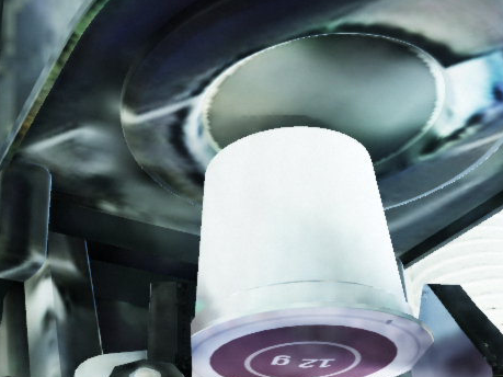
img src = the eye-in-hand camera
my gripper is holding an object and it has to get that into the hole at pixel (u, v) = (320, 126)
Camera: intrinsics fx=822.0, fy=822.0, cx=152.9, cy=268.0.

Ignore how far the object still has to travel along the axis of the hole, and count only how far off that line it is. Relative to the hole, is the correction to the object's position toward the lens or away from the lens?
Toward the lens
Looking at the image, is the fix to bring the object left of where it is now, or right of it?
The fix is to bring it right.
